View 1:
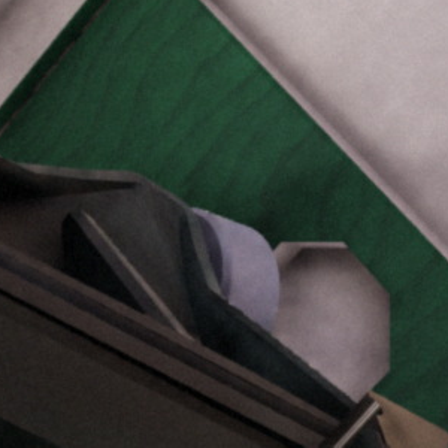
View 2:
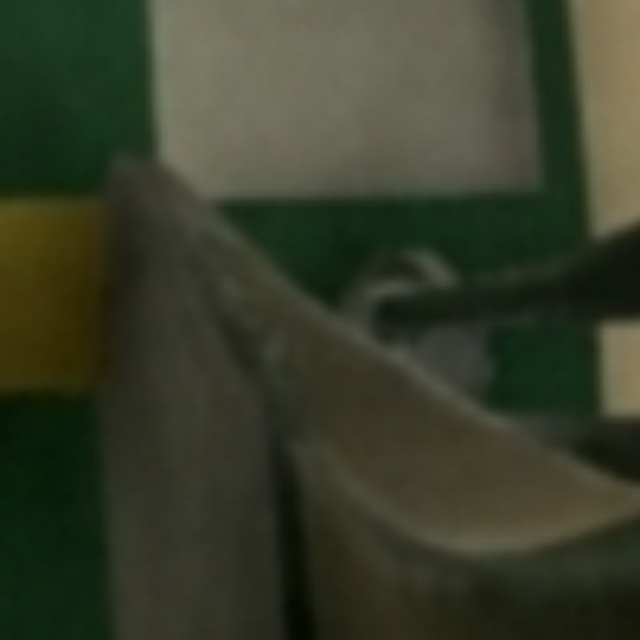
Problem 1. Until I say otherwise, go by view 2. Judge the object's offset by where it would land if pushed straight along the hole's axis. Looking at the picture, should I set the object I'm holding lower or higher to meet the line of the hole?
higher
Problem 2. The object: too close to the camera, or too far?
Too close
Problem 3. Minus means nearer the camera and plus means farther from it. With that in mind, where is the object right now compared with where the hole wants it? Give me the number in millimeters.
-8.6 mm
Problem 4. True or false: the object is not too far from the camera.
True
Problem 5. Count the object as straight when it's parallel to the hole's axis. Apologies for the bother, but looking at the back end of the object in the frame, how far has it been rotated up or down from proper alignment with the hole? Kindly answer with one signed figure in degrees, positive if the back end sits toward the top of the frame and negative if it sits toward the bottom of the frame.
-4°
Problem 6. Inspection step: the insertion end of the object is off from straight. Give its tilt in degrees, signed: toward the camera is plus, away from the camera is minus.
-17°
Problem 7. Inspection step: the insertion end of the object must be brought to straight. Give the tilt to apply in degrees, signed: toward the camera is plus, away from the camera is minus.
17°
